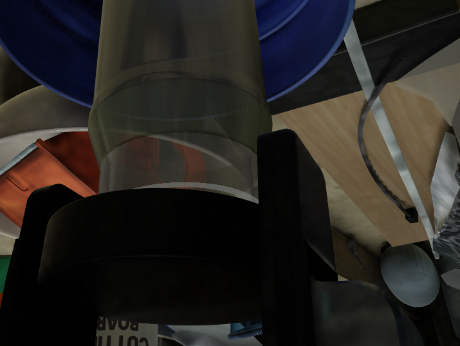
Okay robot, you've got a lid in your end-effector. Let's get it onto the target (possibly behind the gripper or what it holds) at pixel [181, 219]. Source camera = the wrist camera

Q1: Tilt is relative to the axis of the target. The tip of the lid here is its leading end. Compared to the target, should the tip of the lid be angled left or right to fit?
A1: Left.
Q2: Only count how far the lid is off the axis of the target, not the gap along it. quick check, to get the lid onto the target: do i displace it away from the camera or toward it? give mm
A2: away from the camera, 16.1 mm
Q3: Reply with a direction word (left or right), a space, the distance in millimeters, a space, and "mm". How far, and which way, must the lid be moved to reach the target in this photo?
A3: right 2.0 mm
